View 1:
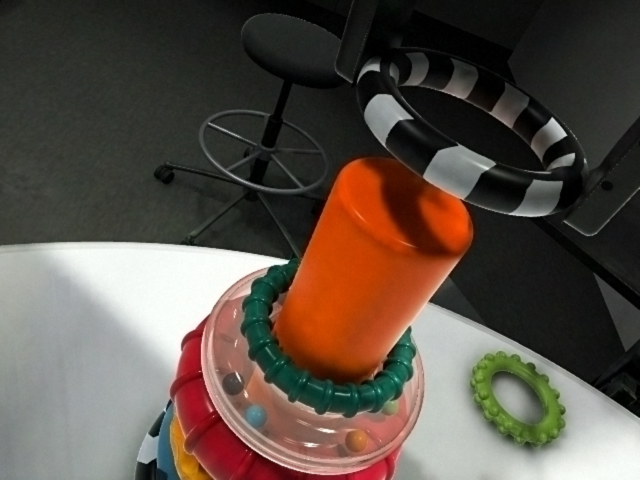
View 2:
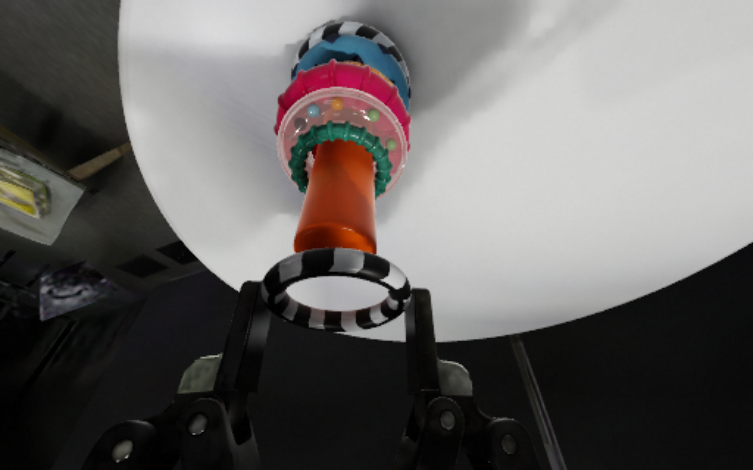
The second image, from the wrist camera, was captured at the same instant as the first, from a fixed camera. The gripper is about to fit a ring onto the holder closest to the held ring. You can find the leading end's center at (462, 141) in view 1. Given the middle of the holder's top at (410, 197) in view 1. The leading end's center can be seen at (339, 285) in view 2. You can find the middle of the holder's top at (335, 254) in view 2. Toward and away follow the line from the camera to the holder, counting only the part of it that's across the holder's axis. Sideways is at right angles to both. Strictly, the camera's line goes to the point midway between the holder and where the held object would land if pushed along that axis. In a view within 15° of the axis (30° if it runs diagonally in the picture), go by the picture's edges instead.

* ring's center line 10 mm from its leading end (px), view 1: (483, 107)
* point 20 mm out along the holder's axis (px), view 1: (445, 137)
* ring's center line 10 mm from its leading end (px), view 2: (338, 307)
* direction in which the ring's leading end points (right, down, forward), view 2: [-0.02, -0.76, 0.64]
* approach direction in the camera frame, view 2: [-0.02, -0.76, 0.65]
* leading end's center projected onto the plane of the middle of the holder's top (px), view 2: (342, 249)
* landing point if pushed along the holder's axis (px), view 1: (427, 199)

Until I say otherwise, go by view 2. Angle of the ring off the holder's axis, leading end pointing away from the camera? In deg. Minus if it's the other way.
-0.2

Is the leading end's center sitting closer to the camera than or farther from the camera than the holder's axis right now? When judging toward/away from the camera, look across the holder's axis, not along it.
closer

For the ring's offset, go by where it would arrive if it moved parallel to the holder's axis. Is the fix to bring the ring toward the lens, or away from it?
Away from the lens, 4.5 mm.
